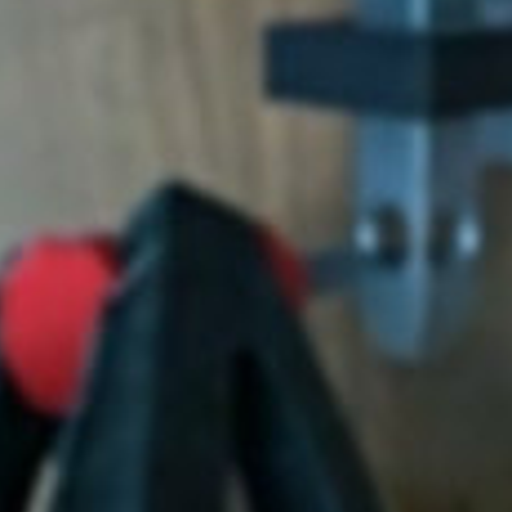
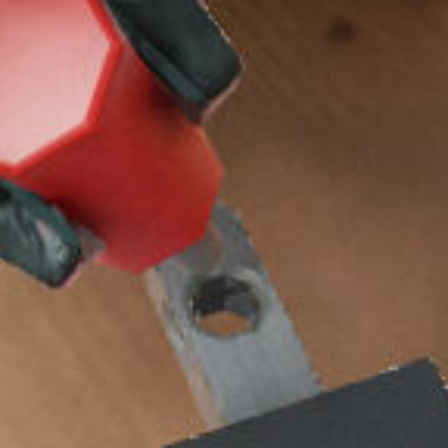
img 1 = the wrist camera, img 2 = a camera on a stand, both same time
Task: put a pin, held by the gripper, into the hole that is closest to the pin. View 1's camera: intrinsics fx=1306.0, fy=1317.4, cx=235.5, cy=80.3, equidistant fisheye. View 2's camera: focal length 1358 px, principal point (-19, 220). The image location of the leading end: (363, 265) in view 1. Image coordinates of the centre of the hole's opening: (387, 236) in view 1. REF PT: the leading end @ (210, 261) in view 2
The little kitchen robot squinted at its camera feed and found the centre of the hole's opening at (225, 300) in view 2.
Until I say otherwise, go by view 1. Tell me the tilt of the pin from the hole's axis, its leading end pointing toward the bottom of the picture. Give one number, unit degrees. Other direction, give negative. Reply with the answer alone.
1
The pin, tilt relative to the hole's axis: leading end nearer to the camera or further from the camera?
Further
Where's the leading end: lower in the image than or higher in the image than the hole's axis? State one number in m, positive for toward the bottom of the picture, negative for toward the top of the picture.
0.0027
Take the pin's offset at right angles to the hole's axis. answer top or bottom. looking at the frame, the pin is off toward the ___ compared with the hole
bottom
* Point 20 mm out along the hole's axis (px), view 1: (262, 264)
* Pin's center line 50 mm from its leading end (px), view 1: (107, 318)
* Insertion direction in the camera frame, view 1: [0.78, -0.08, 0.62]
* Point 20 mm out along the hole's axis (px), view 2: (230, 205)
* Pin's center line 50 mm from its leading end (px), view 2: (45, 97)
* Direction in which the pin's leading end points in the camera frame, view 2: [0.39, 0.27, 0.88]
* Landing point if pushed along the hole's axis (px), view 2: (209, 282)
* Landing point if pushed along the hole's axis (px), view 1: (391, 258)
